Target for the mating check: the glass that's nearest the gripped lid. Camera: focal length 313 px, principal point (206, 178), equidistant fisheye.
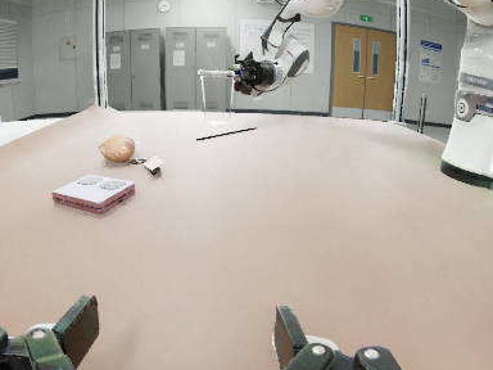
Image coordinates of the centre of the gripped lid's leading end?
(216, 74)

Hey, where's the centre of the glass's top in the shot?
(217, 76)

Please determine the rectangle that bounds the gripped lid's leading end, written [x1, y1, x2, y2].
[198, 74, 234, 75]

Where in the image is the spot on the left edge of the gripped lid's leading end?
(198, 74)

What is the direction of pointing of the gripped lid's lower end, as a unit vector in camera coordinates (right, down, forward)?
[-0.02, 0.94, 0.35]

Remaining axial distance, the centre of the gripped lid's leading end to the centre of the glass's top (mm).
Hard to tell from this far: roughly 0 to 23 mm. A closer look would help.

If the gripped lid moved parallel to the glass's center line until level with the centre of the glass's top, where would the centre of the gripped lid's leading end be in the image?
(216, 76)

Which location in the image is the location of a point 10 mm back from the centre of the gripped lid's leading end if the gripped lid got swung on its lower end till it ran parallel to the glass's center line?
(216, 71)

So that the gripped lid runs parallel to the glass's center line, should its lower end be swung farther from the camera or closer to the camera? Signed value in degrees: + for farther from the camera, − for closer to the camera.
-1
